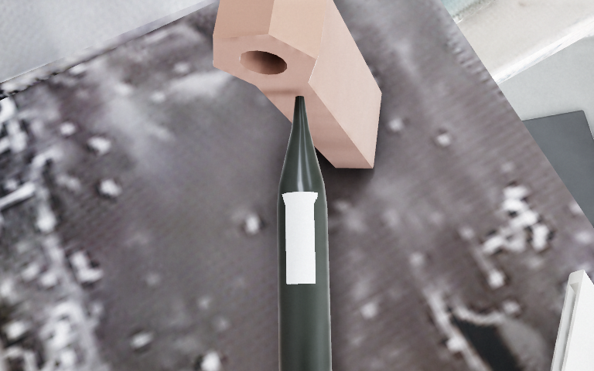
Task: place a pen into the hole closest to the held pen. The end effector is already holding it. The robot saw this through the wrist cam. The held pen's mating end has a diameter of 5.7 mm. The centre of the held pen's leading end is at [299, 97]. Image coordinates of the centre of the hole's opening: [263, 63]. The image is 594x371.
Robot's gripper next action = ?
Tilt the pen's back end 10 degrees left and 5 degrees towards the camera, pivoting on its leading end. Move the pen 7.2 mm left and 7.9 mm towards the camera. Then guide it straight in.
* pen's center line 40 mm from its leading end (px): [304, 326]
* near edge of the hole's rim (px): [264, 51]
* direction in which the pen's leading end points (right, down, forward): [-0.02, -0.98, 0.18]
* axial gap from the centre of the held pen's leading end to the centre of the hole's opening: 1.4 mm
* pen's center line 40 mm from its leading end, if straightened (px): [264, 324]
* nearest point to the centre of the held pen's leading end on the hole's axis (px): [261, 70]
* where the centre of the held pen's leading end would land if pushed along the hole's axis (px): [300, 90]
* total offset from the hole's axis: 10.6 mm
